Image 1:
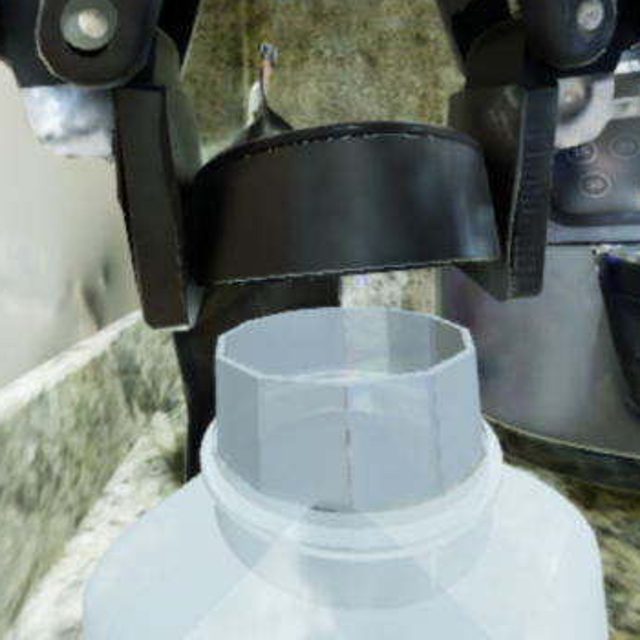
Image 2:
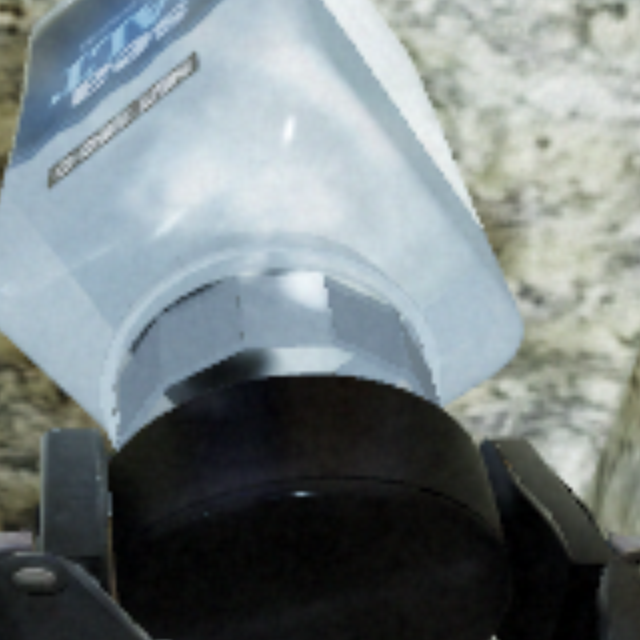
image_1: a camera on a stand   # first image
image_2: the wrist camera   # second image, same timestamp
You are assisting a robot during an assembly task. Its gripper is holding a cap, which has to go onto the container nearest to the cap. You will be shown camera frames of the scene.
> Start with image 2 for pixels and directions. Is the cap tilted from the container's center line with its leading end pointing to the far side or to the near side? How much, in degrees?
Near side, 8°
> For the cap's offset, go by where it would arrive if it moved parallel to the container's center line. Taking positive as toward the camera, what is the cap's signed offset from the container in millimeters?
+3.8 mm
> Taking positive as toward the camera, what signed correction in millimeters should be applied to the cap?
-3.8 mm
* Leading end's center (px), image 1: (343, 274)
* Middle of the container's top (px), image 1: (340, 332)
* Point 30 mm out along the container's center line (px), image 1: (333, 184)
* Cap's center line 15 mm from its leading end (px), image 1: (335, 198)
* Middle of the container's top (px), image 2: (283, 472)
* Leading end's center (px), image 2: (292, 510)
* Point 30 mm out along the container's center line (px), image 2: (302, 629)
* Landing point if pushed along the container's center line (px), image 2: (284, 452)
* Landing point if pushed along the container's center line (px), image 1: (346, 338)
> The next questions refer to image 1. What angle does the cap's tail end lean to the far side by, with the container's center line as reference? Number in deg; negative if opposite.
+8
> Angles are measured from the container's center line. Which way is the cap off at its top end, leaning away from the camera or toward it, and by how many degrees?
Away from the camera, 8°
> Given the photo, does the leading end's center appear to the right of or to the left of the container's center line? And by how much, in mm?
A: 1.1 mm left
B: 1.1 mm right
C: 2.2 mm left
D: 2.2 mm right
B
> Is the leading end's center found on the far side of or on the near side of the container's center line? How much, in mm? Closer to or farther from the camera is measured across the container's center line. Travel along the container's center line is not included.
Near side, 3.7 mm
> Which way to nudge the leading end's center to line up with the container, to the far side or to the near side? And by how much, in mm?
Far side, 3.7 mm
